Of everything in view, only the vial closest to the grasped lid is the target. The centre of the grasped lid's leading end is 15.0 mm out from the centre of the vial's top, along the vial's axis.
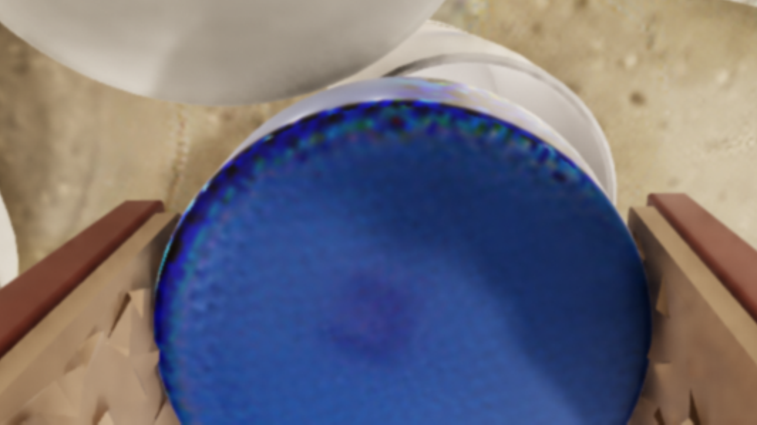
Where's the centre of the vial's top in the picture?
(462, 213)
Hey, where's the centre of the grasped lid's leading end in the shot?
(407, 290)
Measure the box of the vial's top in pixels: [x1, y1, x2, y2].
[300, 54, 615, 351]
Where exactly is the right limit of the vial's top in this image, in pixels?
(616, 162)
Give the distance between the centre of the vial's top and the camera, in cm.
8.2 cm
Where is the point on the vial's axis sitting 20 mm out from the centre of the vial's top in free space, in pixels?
(501, 299)
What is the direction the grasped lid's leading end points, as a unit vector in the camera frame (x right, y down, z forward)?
[0.00, -0.29, 0.96]
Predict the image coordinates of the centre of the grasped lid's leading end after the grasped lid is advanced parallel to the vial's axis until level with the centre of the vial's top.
(394, 227)
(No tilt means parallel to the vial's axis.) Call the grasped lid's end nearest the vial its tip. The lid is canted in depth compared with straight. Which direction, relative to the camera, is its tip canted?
Away from the camera
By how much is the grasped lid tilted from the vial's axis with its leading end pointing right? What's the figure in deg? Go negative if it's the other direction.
6.7
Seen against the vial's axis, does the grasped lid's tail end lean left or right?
left
